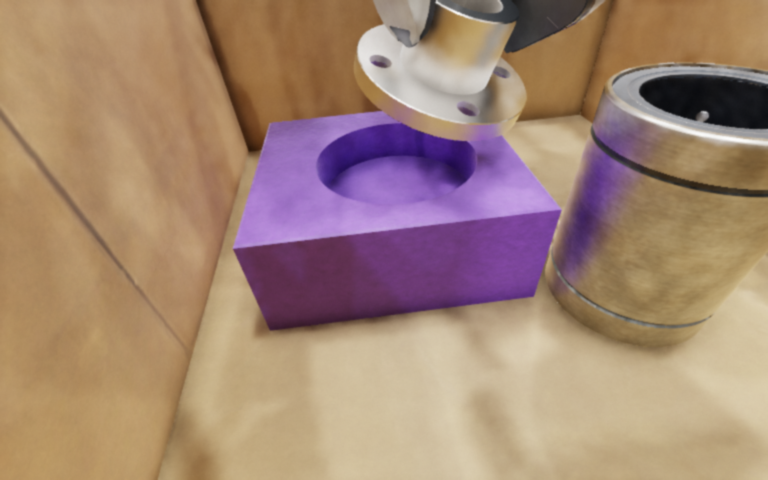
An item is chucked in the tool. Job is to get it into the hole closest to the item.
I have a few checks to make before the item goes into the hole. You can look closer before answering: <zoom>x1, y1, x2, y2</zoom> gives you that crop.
<zoom>180, 0, 630, 450</zoom>
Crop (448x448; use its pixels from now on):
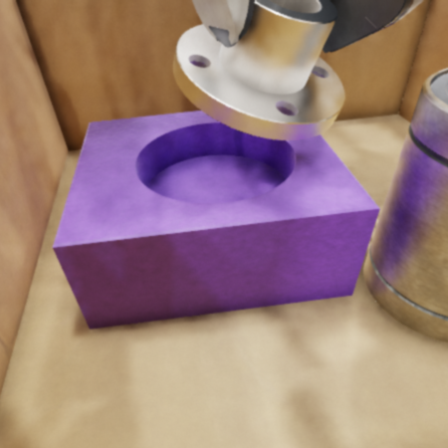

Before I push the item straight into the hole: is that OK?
Not yet. Swing the item's rear end 17° left and 11° away from the camera, pivoting on its lower end. Move the item 15 mm left. Then guide it straight in.
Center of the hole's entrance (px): (214, 156)
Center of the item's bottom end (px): (256, 84)
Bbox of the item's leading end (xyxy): [173, 39, 335, 140]
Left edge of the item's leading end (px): (173, 64)
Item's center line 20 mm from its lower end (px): (280, 20)
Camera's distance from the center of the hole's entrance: 14.1 cm
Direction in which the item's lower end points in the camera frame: [-0.22, 0.58, 0.78]
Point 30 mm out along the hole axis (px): (210, 72)
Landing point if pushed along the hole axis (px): (254, 155)
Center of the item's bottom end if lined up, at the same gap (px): (211, 86)
